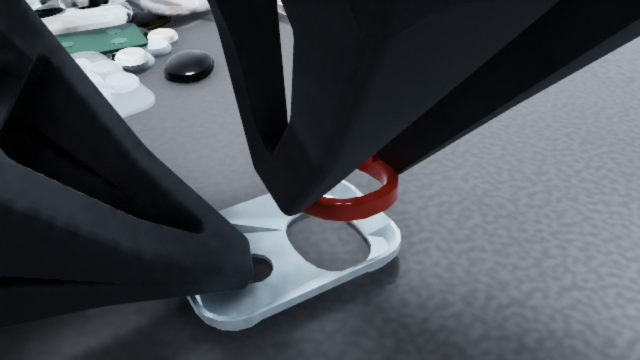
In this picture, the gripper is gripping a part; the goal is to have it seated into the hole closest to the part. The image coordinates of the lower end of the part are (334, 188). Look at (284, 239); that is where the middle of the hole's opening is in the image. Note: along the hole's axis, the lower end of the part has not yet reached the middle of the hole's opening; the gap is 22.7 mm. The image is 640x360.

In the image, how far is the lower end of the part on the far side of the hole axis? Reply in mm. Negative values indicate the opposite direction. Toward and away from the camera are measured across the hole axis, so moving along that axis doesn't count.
-10
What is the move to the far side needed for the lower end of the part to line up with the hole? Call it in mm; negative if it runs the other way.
10
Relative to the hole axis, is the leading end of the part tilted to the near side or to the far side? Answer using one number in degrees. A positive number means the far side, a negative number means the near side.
-8
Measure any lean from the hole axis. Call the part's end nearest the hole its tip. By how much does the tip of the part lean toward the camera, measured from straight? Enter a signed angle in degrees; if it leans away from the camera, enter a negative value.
8°
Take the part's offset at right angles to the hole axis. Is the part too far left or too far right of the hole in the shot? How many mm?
Right, 11 mm
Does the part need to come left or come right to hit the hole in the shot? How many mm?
Left, 11 mm
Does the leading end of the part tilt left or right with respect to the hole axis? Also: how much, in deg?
4 degrees right
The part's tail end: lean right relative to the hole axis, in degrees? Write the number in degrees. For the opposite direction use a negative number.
-4
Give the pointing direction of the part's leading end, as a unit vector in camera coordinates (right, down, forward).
[0.06, 0.89, 0.46]
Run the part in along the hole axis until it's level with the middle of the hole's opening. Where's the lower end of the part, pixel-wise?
(333, 267)
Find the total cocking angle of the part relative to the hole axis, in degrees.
9
